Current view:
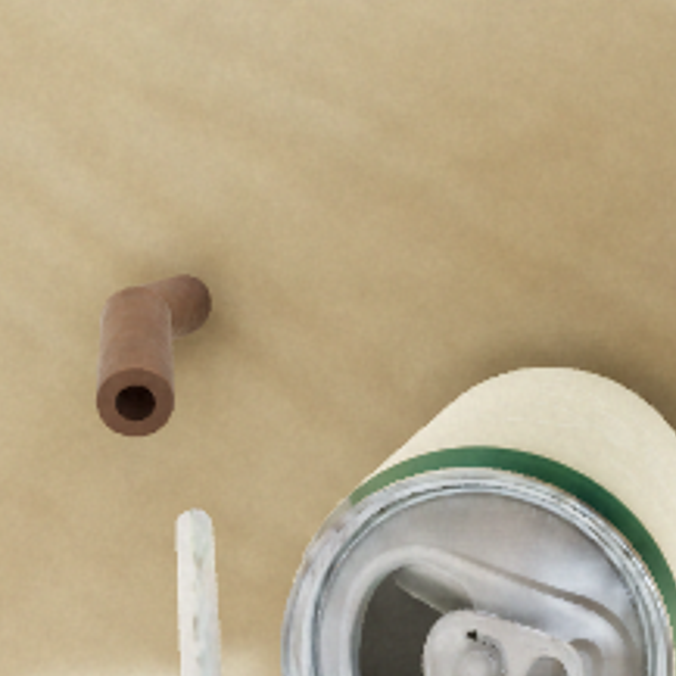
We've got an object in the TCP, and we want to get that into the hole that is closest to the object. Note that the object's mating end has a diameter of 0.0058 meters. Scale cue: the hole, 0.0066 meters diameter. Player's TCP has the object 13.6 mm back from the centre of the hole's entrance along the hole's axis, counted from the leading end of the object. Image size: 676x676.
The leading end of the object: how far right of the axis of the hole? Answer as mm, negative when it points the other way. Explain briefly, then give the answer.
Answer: Leading end at (194, 524), hole at (135, 403)
Gap along the axis ≈ 13.6 mm
Pushed straight in, it lands at (191, 485)
Its miss has a component of 54.0 px right
Scale that way ≈ 5.99 px/mm
Offset = 54.0 / 5.99 = 9.0 mm
So: +9.0
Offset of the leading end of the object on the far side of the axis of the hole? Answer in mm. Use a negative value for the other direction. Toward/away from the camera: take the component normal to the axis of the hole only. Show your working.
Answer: Leading end at (194, 524), hole at (135, 403)
Gap along the axis ≈ 13.6 mm
Pushed straight in, it lands at (191, 485)
Its miss has a component of 83.8 px away from the camera
Scale that way ≈ 5.28 px/mm
Offset = 83.8 / 5.28 = 15.9 mm
So: +15.9
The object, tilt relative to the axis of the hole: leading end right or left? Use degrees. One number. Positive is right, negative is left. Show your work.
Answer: Leading end at (194, 524)
30 mm back along its center line: (198, 627)
If it were straight, that would be at (200, 626)
The difference has a component of 1.5 px left
At about 6.76 px/mm, that's 1.5 / 6.76 = 0.2 mm
Its tail end leans asin(0.2 / 30) = 0° that way
So: 0
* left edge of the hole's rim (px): (115, 403)
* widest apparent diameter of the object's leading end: 36 px
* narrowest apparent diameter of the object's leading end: 30 px
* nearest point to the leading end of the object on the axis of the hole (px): (135, 440)
